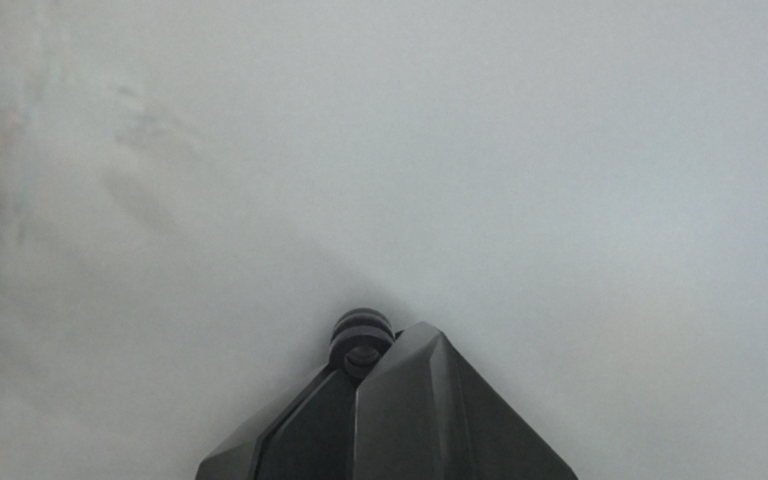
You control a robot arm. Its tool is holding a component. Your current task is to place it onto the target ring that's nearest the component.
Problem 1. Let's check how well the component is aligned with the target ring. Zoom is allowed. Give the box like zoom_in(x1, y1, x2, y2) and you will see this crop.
zoom_in(320, 270, 460, 410)
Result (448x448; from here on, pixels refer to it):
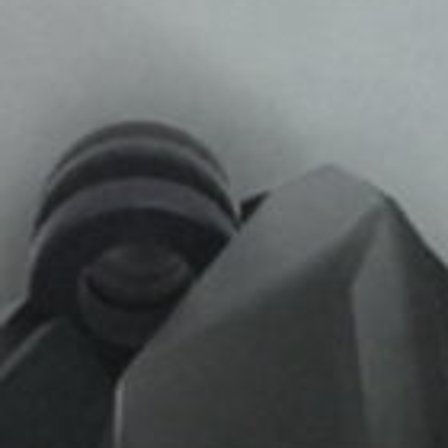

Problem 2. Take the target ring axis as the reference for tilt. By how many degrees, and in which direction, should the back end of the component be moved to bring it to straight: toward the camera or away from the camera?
13.4°, toward the camera

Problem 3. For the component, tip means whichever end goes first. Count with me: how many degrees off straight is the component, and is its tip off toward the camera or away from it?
13.4 degrees, toward the camera.

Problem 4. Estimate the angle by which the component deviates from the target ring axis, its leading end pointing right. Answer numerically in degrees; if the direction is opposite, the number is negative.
-3.4

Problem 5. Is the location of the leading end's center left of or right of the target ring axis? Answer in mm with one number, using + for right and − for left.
0.1
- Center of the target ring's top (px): (137,250)
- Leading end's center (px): (137,265)
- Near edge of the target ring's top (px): (145,148)
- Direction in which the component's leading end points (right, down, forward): [-0.04, -0.43, 0.90]
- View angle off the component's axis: 35.4°
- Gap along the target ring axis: 1.7 mm
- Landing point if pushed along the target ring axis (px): (138,250)
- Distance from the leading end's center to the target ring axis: 0.1 mm
